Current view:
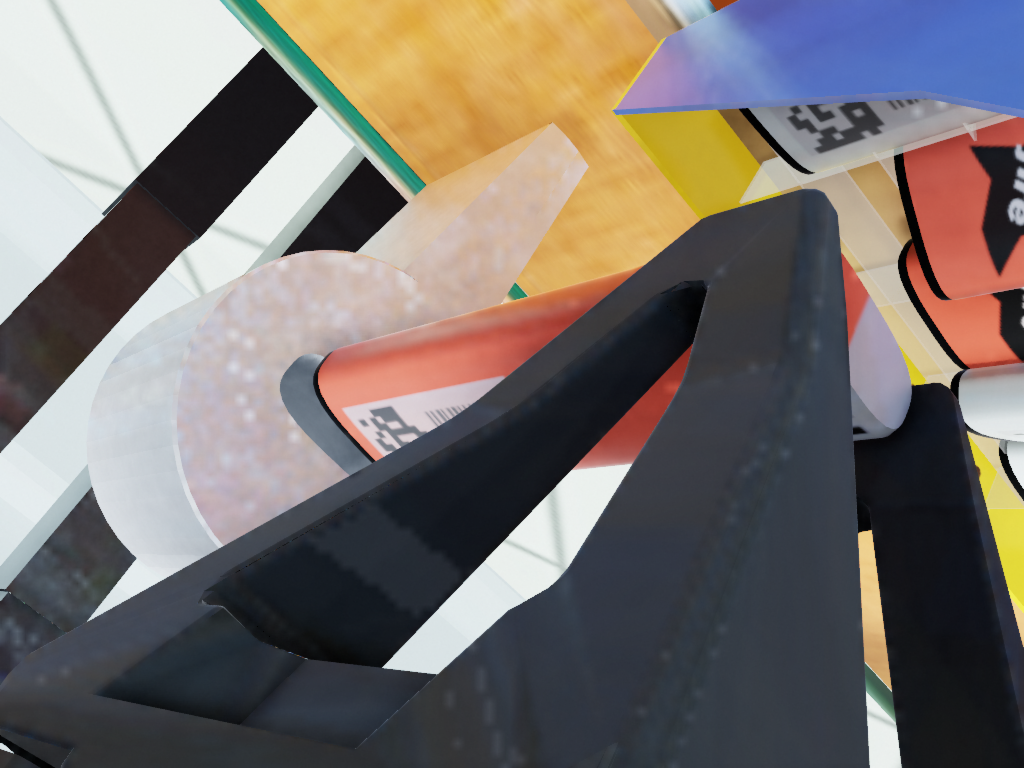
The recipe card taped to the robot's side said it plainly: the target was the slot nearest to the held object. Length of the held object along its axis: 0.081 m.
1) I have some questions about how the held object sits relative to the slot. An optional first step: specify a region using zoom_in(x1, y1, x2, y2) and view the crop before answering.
zoom_in(210, 260, 520, 570)
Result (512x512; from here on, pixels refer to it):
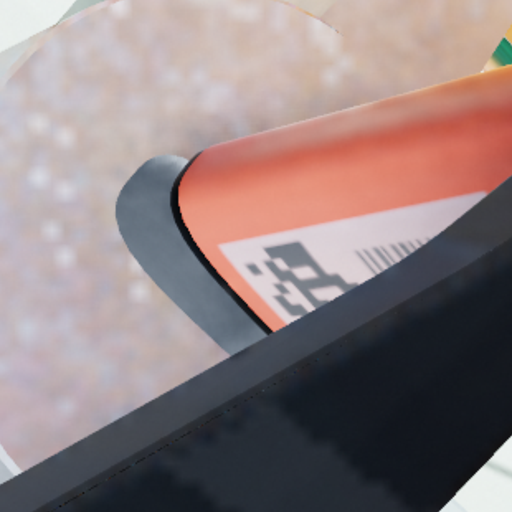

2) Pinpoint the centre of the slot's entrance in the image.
x=229, y=270

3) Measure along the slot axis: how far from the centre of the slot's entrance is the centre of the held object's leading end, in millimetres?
7 mm

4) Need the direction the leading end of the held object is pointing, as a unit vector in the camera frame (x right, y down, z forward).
[-0.67, 0.13, 0.73]

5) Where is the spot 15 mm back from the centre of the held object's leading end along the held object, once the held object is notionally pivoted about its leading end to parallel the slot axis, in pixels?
x=354, y=247

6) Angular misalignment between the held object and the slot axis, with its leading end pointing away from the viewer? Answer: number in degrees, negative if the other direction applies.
-8

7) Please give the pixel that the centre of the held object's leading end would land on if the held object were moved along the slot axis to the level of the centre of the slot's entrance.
x=234, y=270

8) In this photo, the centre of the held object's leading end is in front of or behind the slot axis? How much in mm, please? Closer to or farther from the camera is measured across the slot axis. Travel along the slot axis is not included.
Behind, 1 mm

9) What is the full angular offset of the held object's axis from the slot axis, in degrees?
8°
